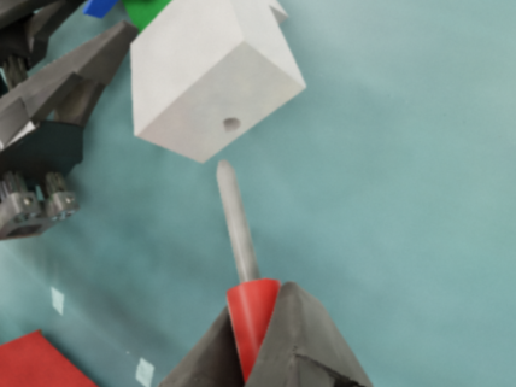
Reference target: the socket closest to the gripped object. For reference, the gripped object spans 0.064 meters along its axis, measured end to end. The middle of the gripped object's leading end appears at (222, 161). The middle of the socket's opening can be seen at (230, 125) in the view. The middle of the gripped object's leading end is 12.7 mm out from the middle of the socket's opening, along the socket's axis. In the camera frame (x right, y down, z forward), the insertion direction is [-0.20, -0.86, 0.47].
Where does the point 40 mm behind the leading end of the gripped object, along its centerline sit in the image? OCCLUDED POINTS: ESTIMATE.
(254, 296)
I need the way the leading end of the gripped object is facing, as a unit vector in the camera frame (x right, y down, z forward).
[-0.21, -0.85, 0.49]
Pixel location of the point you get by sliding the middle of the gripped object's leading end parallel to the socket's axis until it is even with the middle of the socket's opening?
(215, 127)
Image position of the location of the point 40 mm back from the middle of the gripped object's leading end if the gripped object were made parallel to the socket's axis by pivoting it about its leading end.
(253, 297)
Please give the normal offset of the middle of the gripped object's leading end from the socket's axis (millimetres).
5 mm
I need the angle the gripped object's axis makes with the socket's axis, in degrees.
1°
